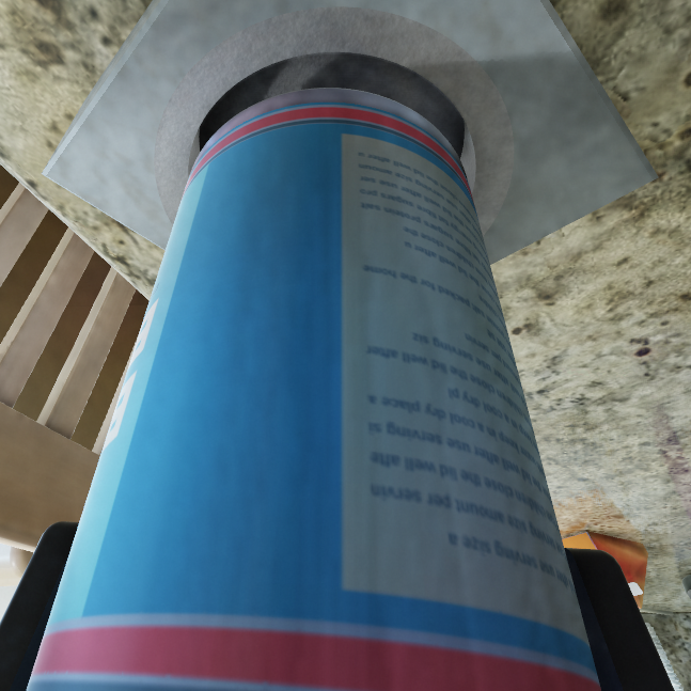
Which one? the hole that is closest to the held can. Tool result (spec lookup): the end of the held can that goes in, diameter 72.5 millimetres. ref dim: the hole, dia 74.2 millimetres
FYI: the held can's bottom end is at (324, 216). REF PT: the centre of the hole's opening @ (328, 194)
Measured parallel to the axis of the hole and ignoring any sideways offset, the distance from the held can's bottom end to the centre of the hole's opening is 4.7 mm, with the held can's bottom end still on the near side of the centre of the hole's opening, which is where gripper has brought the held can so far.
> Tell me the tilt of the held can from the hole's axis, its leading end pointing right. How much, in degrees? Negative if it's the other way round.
1
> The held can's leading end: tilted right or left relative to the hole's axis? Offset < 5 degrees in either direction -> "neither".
neither
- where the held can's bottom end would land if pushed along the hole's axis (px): (324, 205)
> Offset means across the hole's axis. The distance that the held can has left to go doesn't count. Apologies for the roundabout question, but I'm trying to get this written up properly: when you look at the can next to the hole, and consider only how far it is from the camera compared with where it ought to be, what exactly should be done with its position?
Move it closer to the camera
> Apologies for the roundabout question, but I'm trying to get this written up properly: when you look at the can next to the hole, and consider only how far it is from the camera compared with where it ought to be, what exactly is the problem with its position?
It's too far from the camera
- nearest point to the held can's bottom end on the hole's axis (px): (328, 206)
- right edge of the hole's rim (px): (472, 193)
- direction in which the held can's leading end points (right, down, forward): [0.08, -0.76, 0.64]
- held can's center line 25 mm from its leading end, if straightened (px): (323, 287)
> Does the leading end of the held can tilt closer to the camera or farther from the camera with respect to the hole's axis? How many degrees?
1 degree farther
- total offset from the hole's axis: 3.7 mm
